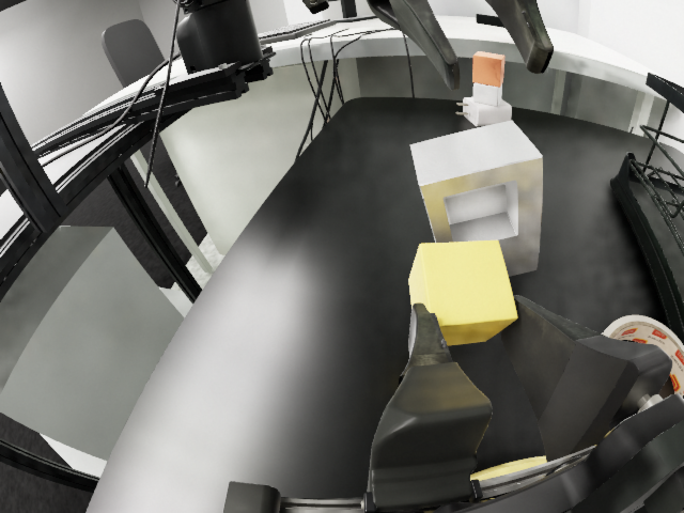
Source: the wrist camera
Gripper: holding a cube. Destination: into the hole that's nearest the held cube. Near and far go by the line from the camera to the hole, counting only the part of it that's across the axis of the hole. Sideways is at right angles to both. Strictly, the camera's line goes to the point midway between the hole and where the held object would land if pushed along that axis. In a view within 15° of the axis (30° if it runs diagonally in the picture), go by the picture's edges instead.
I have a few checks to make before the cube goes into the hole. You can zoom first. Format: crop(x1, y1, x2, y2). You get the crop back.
crop(290, 100, 570, 380)
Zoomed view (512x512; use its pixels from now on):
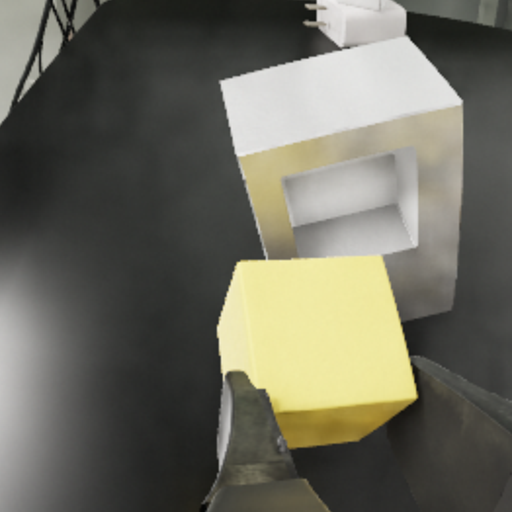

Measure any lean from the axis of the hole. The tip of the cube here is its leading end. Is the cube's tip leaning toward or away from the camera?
It's leaning toward the camera.

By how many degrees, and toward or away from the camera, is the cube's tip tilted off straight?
15 degrees, toward the camera.

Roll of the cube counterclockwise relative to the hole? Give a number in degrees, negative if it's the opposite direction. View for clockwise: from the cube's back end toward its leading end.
-20

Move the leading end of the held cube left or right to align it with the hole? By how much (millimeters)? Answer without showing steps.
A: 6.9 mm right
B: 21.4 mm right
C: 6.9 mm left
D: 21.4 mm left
B

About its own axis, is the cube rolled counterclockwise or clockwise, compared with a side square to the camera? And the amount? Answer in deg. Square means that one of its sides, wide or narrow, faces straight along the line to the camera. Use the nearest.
20 deg clockwise
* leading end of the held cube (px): [294, 292]
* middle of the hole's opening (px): [356, 213]
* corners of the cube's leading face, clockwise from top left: [236, 259], [383, 253], [337, 319], [215, 326]
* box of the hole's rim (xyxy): [279, 144, 418, 273]
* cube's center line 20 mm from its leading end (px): [309, 370]
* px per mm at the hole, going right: 3.5
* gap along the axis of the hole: 25.6 mm
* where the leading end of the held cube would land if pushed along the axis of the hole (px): [279, 223]
